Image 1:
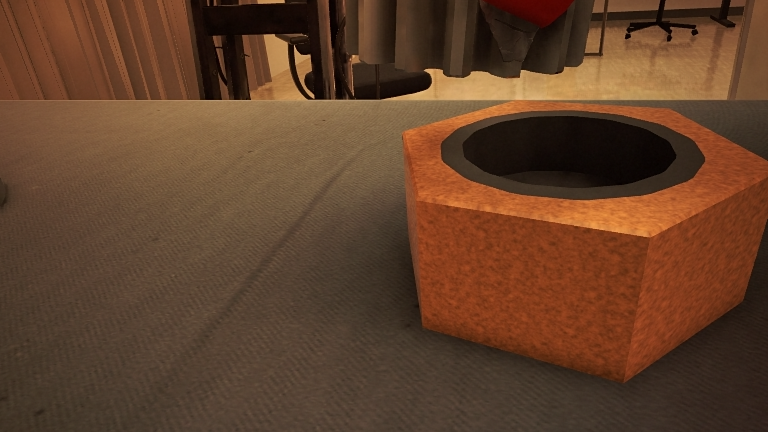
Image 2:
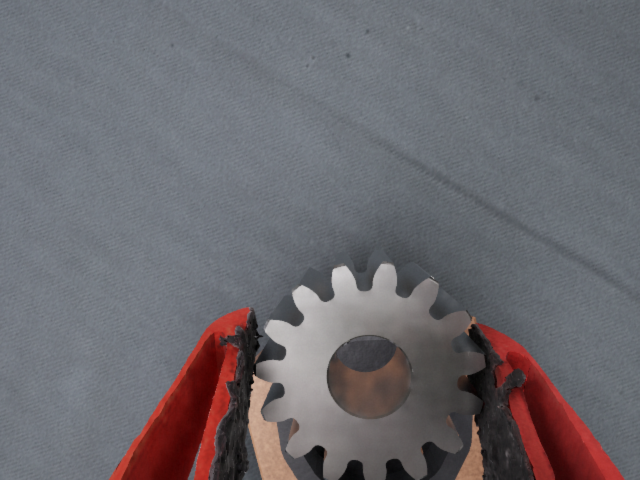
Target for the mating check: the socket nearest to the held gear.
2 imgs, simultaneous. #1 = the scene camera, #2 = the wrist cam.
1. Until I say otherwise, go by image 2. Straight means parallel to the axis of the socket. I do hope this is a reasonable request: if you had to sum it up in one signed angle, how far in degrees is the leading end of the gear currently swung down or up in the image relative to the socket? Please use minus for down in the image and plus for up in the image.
+5°
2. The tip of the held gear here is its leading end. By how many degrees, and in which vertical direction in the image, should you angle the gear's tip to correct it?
5° down
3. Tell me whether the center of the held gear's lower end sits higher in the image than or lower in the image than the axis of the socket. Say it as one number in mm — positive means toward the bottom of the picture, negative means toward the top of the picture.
-26
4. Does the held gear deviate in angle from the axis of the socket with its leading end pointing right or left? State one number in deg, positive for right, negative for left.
1
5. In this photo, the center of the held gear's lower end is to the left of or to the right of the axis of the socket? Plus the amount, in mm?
4 mm left
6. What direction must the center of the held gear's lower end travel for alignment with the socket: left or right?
right
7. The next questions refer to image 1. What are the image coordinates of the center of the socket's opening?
[562, 145]
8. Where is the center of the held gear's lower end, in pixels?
[461, 53]
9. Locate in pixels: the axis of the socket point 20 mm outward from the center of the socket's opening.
[570, 53]
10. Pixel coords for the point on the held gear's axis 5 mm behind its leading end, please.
[464, 24]
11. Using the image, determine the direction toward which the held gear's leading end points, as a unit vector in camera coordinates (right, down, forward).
[-0.02, 0.89, 0.46]
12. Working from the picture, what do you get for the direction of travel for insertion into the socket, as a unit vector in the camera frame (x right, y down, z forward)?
[0.08, 0.88, 0.46]
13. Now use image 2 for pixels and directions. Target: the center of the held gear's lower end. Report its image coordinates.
[364, 339]
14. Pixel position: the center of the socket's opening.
[374, 419]
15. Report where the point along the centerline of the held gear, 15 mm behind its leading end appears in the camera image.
[367, 359]
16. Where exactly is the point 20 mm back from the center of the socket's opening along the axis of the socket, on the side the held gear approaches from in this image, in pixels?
[380, 447]
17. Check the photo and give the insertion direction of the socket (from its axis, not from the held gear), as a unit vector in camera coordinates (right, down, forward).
[0.03, 0.03, 1.00]
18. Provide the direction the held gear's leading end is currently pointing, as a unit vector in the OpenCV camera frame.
[0.06, -0.06, 1.00]
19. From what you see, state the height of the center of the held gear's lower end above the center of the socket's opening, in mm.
24
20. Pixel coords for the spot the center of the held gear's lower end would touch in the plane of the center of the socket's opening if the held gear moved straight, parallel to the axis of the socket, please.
[359, 325]
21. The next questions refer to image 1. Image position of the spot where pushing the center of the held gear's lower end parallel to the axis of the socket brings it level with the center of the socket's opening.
[462, 173]
